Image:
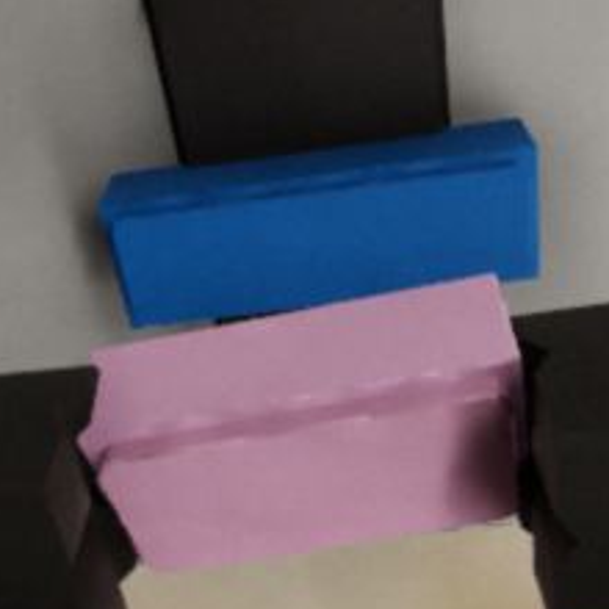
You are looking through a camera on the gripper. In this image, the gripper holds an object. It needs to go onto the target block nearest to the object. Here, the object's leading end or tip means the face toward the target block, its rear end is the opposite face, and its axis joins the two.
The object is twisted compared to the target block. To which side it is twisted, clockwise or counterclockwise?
Counterclockwise
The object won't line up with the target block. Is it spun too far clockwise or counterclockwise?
It's spun 4° too far counterclockwise.
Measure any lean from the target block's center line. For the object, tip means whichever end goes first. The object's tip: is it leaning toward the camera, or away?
toward
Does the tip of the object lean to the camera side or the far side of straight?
It leans to the camera side, by 10°.
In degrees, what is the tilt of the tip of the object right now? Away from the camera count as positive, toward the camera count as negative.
-10°
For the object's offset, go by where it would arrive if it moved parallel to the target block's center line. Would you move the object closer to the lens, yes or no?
No
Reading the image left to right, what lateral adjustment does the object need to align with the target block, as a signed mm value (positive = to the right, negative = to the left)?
+1.7 mm
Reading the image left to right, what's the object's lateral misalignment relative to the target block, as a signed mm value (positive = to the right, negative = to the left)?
-1.7 mm
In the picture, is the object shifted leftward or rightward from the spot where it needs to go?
It's shifted leftward.
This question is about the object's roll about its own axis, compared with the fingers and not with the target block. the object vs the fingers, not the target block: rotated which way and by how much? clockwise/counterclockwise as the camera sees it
counterclockwise, 5°
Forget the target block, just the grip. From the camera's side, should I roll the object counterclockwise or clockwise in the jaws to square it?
clockwise
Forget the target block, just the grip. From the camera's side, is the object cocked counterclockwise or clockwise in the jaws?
counterclockwise
